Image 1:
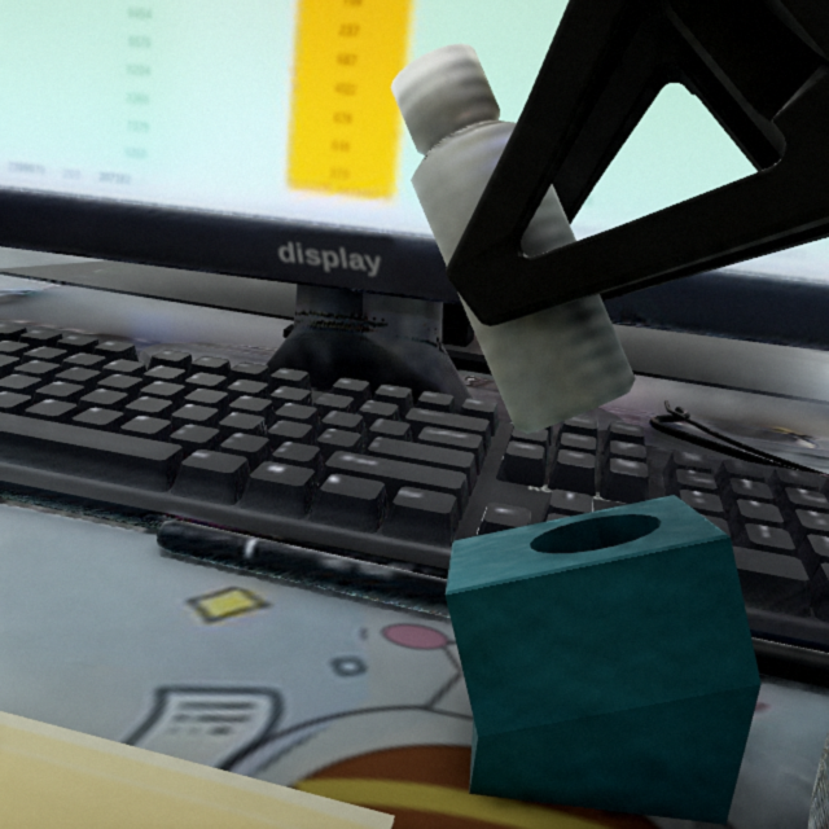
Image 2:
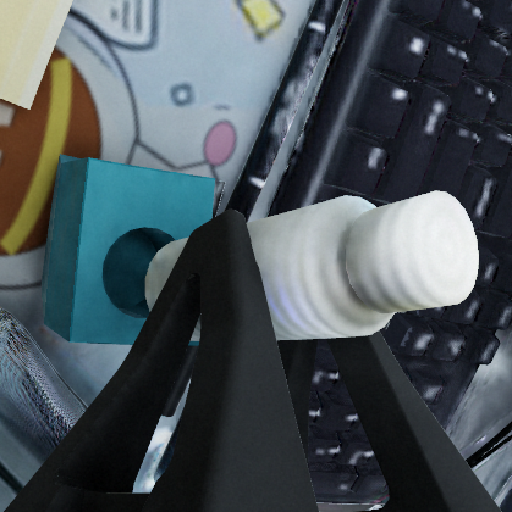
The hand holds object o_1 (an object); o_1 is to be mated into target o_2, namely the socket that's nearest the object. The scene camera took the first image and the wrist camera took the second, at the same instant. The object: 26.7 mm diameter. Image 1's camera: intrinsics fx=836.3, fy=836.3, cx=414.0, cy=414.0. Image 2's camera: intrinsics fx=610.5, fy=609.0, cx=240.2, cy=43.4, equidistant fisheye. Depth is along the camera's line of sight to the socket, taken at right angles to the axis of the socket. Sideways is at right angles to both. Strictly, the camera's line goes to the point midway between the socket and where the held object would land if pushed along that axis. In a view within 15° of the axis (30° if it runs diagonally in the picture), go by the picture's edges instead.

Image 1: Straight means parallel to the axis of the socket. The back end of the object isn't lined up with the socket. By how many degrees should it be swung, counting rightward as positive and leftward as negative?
+10°
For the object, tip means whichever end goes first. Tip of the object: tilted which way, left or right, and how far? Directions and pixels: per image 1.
10° to the right
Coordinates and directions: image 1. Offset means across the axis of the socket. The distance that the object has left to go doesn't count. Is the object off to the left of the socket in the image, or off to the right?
It's off to the right.
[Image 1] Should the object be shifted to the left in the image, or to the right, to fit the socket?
It should be shifted to the left.
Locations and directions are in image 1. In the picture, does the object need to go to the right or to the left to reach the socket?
It needs to go to the left.
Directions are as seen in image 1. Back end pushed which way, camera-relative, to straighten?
Toward the camera.
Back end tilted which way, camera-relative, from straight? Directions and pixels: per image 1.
Away from the camera.
